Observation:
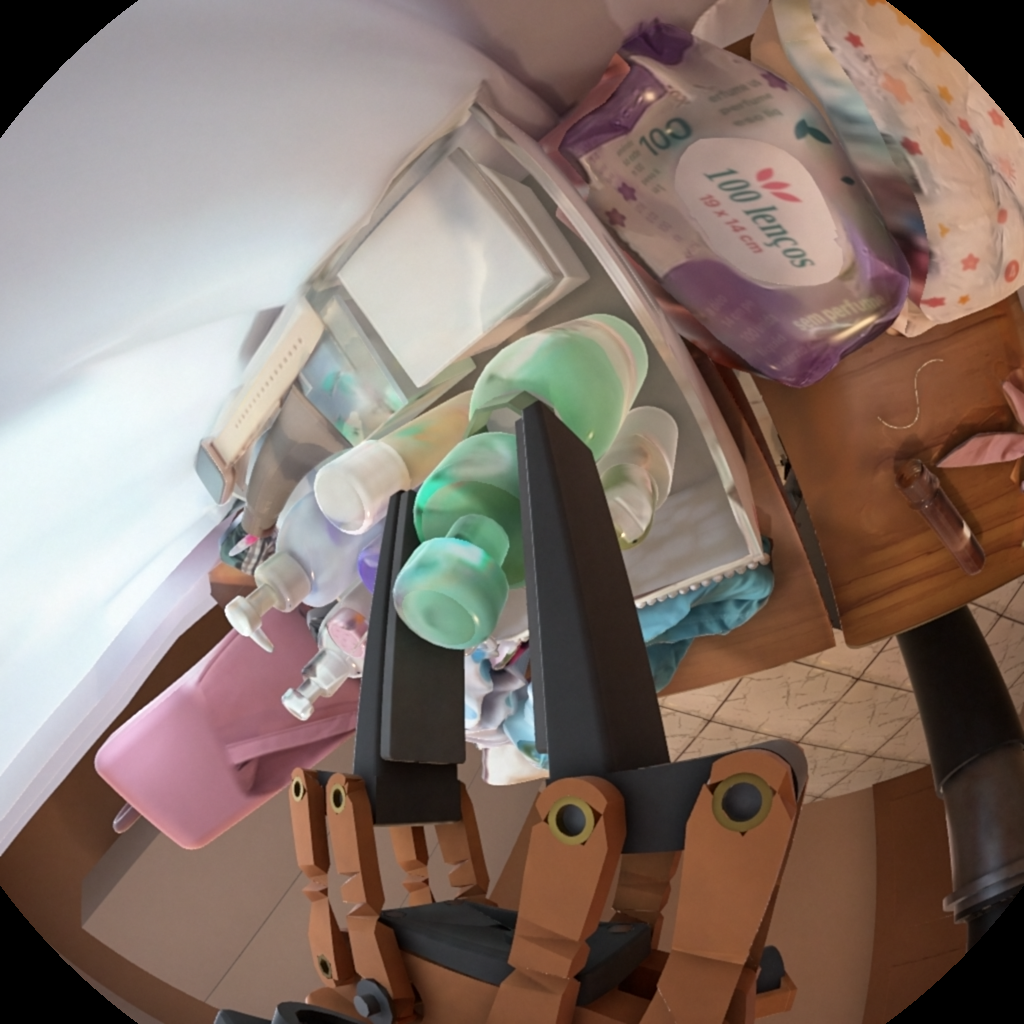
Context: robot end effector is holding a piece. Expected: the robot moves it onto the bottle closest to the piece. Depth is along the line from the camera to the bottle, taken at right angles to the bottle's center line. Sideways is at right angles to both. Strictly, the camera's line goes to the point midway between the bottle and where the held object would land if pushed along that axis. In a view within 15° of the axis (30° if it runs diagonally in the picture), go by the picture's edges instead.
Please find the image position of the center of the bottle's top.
(504, 446)
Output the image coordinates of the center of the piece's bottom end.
(503, 494)
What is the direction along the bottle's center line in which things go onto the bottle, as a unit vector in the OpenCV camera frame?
[0.38, -0.48, 0.79]
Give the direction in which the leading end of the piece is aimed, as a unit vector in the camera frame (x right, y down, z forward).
[0.26, -0.54, 0.80]
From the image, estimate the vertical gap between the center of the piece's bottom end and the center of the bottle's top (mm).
25.0
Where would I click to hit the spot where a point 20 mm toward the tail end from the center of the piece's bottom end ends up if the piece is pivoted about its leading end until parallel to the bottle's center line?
(466, 537)
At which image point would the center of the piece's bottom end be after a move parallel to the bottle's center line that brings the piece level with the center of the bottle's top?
(537, 456)
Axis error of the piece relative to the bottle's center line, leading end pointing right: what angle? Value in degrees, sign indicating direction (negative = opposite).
-7
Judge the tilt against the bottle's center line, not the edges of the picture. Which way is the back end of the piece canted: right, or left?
It's canted right.
